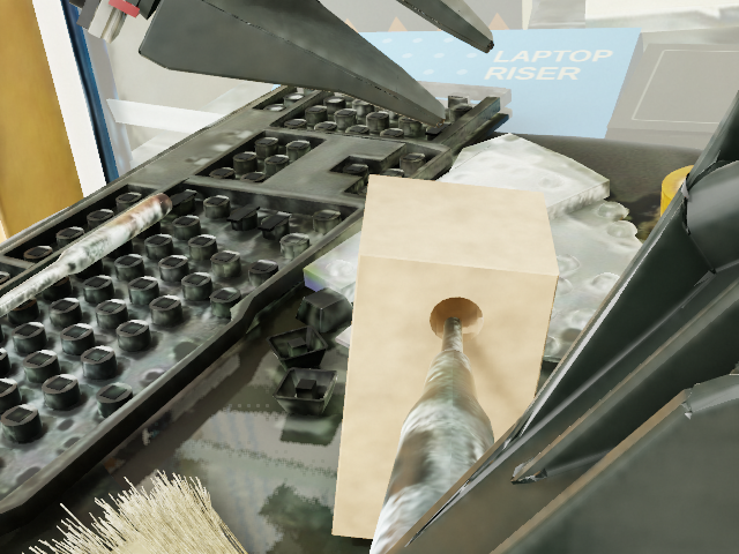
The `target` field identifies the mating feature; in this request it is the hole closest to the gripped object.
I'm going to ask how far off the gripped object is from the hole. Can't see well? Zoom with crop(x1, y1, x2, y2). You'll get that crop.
crop(350, 230, 560, 440)
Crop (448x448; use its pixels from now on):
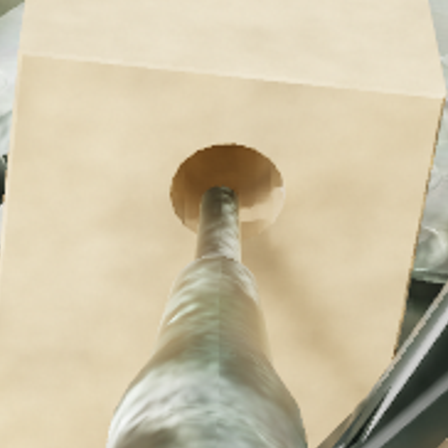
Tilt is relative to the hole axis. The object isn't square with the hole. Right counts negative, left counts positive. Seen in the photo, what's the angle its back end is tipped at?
2°
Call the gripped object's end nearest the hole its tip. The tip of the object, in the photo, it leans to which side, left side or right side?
right
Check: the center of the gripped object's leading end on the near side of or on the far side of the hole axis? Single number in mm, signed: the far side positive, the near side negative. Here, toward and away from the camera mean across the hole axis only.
0.8
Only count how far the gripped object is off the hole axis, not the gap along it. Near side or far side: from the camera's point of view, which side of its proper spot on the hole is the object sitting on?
Far side
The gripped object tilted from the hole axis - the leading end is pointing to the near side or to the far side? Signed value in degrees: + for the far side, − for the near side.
7
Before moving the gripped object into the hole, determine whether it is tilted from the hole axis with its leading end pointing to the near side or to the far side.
far side
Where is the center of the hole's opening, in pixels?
x=227, y=193
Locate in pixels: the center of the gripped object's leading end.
x=220, y=203
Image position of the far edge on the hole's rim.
x=228, y=242
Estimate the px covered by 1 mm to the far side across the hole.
7.7
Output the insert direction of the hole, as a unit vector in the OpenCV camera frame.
[0.06, -0.48, 0.88]
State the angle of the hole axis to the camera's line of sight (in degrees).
31
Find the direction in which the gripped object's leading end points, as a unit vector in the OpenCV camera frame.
[0.09, -0.37, 0.92]
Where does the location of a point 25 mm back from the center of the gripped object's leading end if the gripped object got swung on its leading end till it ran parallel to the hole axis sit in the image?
x=222, y=328
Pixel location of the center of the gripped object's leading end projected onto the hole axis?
x=227, y=197
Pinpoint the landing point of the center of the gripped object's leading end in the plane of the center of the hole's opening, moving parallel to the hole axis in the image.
x=220, y=199
